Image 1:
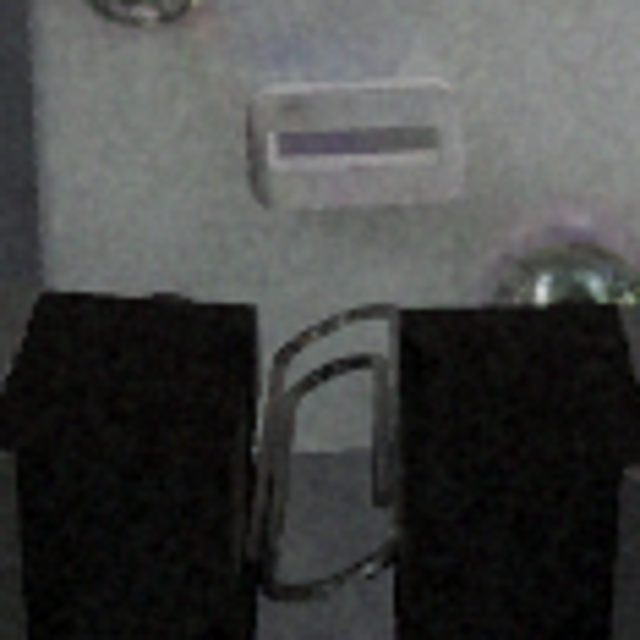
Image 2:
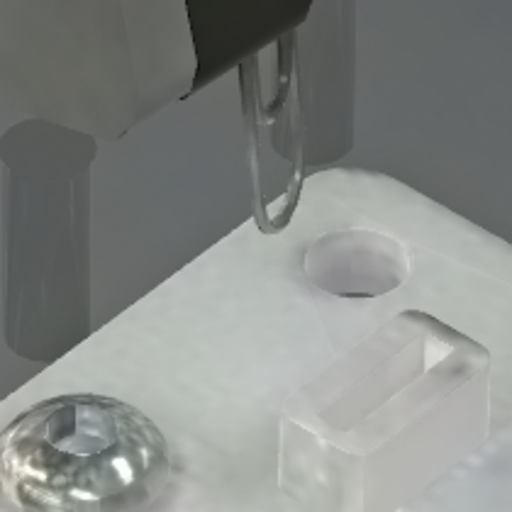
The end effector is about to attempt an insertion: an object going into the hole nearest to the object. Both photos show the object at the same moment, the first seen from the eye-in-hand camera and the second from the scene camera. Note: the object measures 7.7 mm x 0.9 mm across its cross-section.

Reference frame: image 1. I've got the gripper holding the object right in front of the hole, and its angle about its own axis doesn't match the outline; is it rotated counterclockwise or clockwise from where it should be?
It's rotated 21° counterclockwise from where it should be.
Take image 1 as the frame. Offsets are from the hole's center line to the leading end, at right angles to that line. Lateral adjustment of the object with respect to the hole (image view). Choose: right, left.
Right
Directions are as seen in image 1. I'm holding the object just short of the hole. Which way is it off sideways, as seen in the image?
Left.
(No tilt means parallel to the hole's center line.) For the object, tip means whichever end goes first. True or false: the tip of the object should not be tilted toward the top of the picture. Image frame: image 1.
True
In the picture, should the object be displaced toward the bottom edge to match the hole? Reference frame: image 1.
No
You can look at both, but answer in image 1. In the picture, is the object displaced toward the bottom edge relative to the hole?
Yes
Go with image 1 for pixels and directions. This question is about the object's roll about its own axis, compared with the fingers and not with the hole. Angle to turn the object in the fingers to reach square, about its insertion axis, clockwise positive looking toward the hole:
+25°
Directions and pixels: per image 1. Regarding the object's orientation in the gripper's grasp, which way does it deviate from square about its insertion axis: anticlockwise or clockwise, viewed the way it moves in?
Anticlockwise
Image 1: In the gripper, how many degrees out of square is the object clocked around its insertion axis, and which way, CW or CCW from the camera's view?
25° CCW
